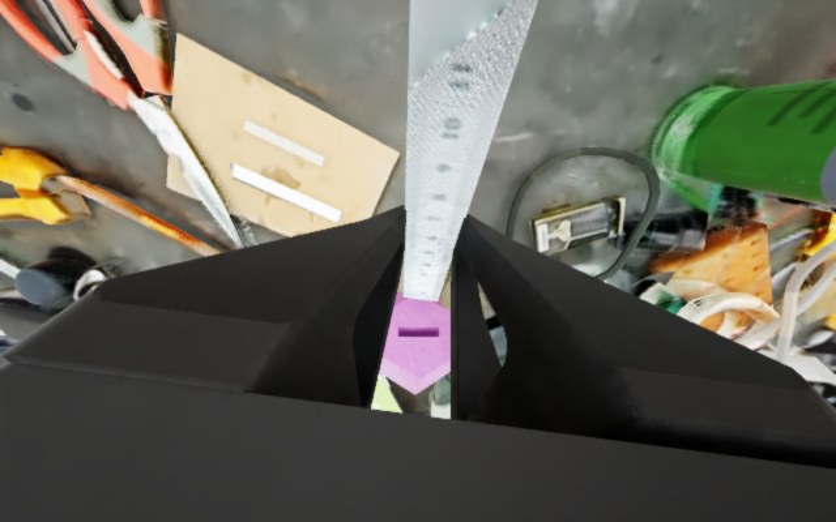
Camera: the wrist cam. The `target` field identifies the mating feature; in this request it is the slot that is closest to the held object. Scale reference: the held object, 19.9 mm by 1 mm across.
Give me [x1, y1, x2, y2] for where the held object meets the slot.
[300, 180, 500, 380]
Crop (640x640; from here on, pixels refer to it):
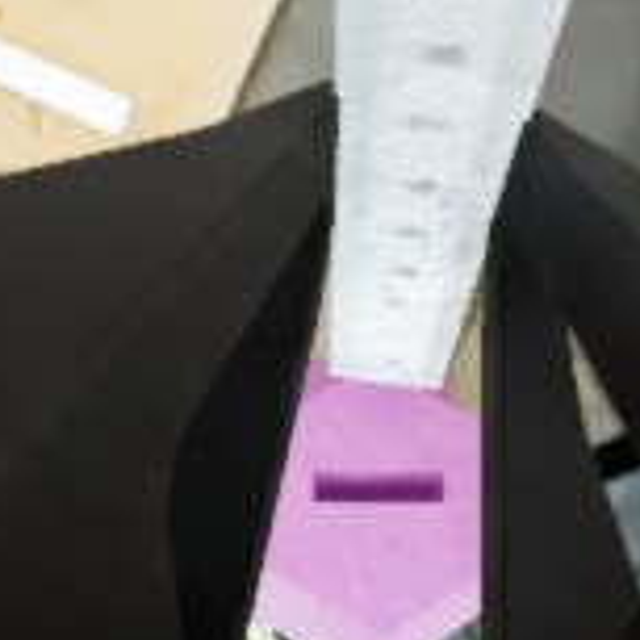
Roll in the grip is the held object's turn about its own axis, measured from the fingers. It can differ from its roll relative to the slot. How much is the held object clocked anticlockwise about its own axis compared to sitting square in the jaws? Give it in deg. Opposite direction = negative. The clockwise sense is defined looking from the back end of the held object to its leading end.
1
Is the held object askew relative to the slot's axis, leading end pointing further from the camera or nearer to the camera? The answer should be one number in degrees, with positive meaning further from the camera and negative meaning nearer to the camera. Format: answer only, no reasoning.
10
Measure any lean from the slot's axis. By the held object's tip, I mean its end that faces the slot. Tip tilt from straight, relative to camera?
10° away from the camera.
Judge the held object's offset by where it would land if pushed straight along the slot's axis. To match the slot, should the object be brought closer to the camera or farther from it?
Closer
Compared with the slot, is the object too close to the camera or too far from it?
Too far
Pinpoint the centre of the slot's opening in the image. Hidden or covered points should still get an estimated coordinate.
(378, 487)
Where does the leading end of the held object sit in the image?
(383, 381)
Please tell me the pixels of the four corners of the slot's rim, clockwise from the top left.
(312, 471), (442, 473), (445, 503), (312, 502)
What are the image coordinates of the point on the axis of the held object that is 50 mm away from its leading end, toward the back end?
(410, 231)
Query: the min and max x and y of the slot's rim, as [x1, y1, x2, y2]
[312, 471, 445, 503]
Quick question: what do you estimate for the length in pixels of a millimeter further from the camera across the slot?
5.0
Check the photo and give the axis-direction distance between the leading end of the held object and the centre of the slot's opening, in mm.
22 mm
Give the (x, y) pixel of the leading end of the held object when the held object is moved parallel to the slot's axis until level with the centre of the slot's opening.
(373, 440)
